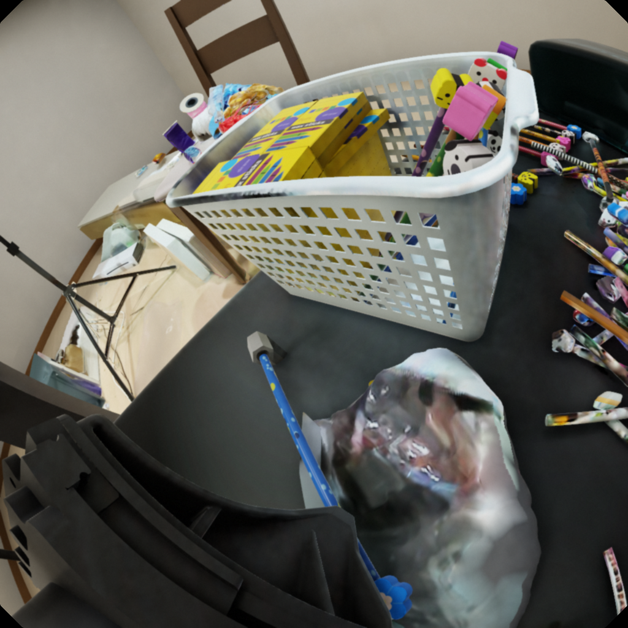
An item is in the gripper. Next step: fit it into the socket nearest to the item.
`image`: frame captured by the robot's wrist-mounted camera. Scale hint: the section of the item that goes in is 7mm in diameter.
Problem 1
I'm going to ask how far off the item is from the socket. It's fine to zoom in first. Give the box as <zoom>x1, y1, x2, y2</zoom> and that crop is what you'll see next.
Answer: <zoom>210, 310, 310, 410</zoom>
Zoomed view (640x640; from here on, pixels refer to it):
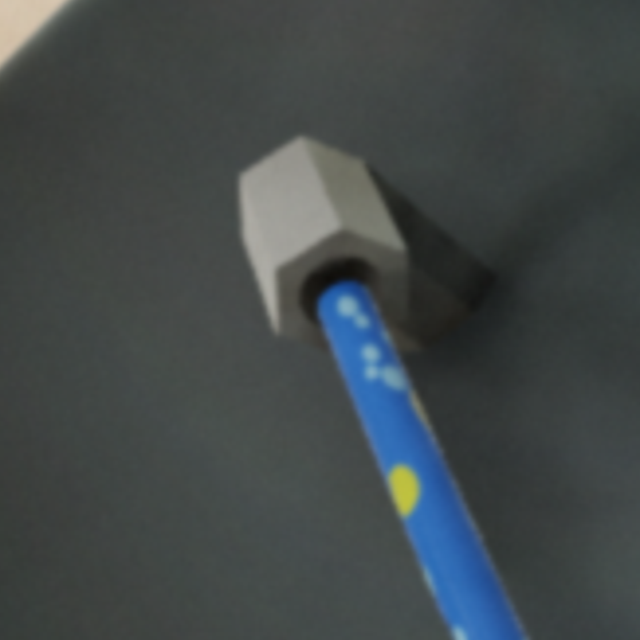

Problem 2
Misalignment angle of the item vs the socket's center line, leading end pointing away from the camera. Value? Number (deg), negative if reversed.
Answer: -6
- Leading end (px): x=344, y=303
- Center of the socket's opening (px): x=342, y=294
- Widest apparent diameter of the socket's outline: 87 px
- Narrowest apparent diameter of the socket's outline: 72 px
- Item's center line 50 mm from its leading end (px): x=468, y=590
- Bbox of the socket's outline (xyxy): [299, 256, 384, 330]
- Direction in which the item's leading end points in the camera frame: [-0.38, -0.48, 0.79]
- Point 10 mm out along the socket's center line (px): x=360, y=336
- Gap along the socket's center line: 2.1 mm
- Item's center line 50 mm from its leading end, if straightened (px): x=454, y=556
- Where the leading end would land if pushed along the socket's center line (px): x=340, y=294
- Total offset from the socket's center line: 0.2 mm
